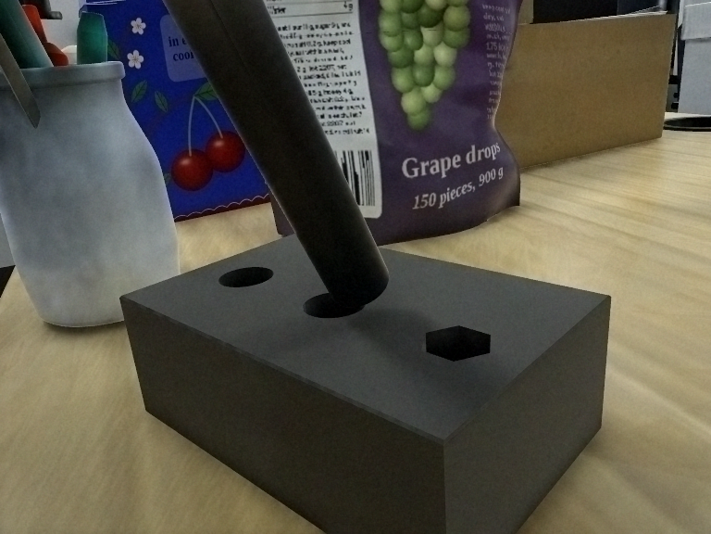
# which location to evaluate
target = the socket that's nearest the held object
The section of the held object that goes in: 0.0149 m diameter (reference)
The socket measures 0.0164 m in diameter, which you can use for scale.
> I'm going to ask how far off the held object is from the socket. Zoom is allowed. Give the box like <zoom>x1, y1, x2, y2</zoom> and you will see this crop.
<zoom>170, 0, 530, 360</zoom>
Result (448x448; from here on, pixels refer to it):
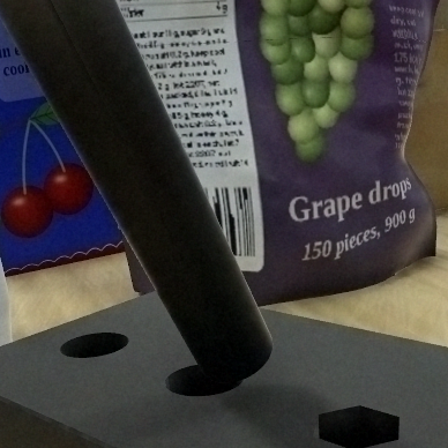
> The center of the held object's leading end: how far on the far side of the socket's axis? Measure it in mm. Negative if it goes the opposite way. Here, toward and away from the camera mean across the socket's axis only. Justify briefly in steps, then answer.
Bottom at (237, 355), socket at (204, 379)
Gap along the axis ≈ 7.4 mm
Pushed straight in, it lands at (240, 390)
Its miss has a component of 14.7 px toward the camera
Scale that way ≈ 2.05 px/mm
Offset = 14.7 / 2.05 = 7.2 mm
So: -7.2
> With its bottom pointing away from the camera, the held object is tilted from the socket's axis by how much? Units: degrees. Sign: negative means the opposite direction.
20
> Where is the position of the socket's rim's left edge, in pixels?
(164, 382)
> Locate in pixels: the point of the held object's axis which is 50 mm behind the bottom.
(121, 130)
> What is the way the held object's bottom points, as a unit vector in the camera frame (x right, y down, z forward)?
[0.35, 0.69, 0.63]
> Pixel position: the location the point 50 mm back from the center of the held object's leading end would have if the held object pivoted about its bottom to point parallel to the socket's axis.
(215, 82)
